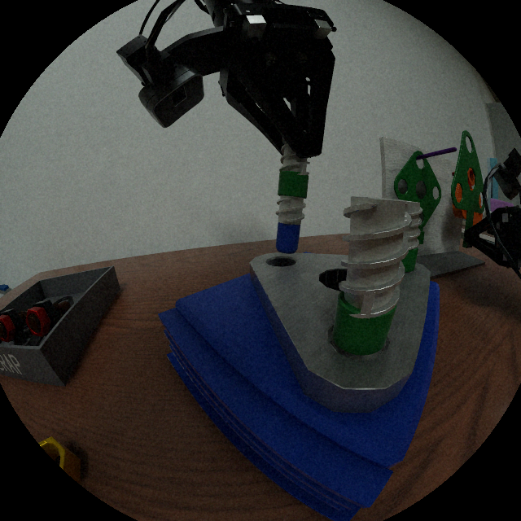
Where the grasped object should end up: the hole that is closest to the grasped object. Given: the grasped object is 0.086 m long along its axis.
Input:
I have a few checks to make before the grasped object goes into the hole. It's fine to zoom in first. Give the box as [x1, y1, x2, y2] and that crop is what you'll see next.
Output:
[250, 170, 370, 290]
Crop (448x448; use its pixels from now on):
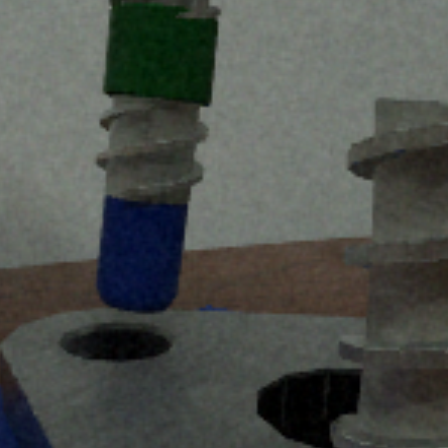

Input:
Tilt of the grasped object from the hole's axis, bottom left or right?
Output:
left

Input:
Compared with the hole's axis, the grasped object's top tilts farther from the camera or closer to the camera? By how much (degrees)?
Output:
farther, 2 deg

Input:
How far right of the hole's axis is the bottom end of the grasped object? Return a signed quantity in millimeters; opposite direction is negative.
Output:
3.3

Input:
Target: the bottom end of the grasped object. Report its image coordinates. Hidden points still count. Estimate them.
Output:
(134, 304)

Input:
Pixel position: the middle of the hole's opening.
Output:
(118, 340)

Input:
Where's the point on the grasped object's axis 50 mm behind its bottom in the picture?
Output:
(162, 39)

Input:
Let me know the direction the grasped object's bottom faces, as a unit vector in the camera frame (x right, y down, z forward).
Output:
[-0.08, 0.95, 0.29]

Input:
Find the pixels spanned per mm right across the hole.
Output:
5.1

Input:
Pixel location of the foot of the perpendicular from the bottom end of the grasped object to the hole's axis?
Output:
(117, 302)

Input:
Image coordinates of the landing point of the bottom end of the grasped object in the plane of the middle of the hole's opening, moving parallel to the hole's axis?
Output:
(135, 342)

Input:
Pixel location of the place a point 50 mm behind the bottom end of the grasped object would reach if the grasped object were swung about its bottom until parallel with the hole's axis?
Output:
(125, 37)

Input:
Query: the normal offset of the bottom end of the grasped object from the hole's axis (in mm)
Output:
3.7 mm
